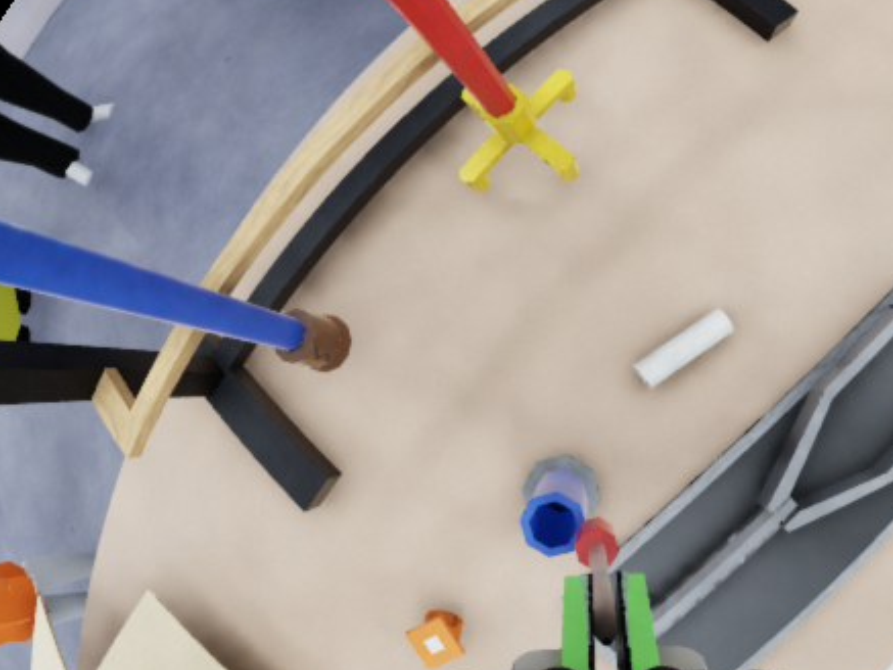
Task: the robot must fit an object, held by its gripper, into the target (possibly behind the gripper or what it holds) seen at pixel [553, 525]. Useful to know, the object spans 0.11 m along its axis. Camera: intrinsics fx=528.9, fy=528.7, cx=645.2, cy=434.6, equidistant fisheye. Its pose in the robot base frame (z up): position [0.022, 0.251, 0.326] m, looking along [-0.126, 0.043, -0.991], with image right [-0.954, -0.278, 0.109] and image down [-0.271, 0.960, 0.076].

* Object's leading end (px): [595, 536]
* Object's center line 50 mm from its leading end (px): [599, 571]
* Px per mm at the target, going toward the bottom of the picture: 2.1
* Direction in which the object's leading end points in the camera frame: [-0.12, -0.07, 0.99]

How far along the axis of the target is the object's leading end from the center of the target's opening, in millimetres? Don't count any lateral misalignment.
Unclear when looking along the axis: about 0 to 8 mm. A side view would settle it.
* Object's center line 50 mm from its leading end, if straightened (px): [598, 571]
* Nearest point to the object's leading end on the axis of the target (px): [552, 526]
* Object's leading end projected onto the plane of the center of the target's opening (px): [595, 535]

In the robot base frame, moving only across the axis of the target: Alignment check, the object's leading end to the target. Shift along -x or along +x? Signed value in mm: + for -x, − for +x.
-20.4

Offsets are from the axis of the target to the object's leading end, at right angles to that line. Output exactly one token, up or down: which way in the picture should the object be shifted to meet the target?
up

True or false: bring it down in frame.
False

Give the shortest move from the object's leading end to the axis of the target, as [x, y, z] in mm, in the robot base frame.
[20.4, 0.7, 0.0]
